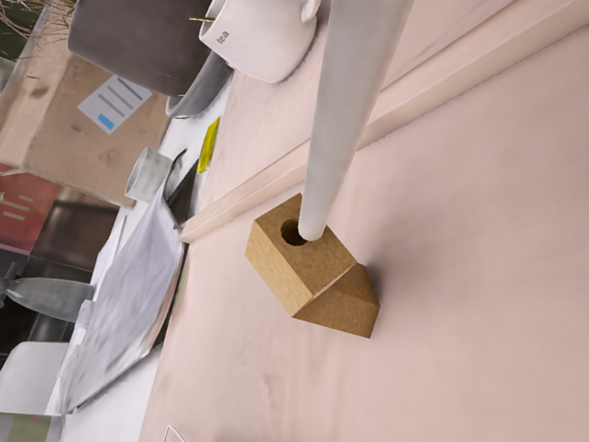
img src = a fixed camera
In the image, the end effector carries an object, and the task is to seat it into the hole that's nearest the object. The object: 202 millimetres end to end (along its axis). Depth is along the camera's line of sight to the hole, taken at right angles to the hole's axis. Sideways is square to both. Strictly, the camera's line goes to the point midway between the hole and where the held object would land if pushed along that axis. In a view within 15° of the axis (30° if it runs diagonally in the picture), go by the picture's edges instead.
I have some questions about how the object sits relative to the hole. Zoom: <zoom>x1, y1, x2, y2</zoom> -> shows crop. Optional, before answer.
<zoom>240, 150, 360, 270</zoom>
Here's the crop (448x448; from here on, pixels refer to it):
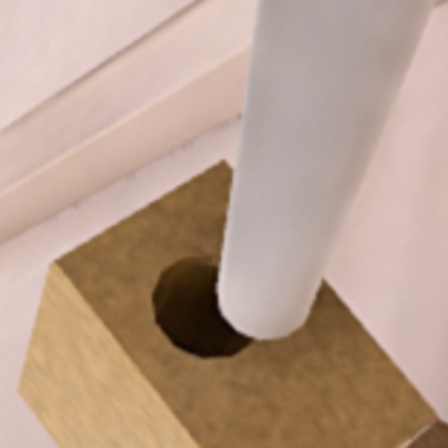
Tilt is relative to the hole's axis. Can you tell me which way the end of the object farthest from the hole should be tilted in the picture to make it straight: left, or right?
Right
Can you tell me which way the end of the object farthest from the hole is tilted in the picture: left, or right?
Left
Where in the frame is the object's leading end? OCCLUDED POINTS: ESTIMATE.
[264, 296]
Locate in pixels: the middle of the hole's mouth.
[208, 305]
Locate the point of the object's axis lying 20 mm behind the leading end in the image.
[297, 175]
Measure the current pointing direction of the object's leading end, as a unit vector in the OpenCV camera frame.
[-0.07, 0.45, 0.89]
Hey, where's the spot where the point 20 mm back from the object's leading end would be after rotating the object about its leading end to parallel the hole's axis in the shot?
[336, 180]
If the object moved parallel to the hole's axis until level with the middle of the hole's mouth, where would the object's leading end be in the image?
[255, 312]
